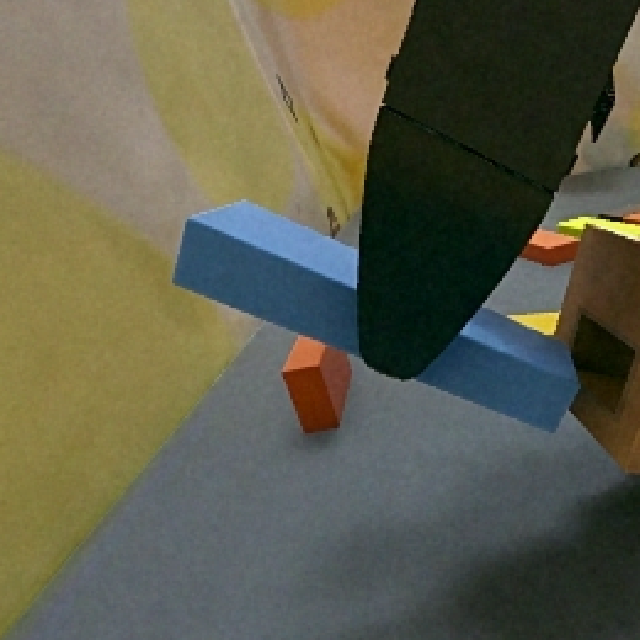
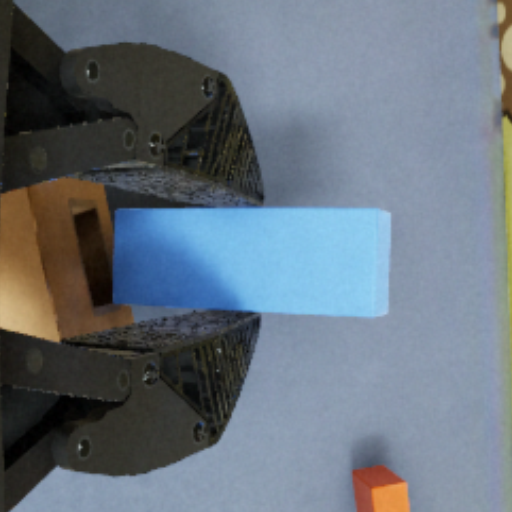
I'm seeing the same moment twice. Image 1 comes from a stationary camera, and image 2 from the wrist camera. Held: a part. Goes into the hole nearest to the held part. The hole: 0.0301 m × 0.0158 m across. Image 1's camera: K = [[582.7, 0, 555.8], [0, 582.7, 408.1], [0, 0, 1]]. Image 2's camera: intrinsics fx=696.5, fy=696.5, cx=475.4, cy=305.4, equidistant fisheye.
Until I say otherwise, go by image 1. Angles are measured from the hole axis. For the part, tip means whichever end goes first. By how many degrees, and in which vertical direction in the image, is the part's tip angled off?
14° down
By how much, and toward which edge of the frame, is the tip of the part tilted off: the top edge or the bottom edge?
14° toward the bottom edge
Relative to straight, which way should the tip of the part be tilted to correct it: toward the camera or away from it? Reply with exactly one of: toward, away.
away
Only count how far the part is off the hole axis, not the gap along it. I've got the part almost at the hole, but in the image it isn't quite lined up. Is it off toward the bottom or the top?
bottom
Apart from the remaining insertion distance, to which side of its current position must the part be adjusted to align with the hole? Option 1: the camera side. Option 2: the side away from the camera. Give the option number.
1
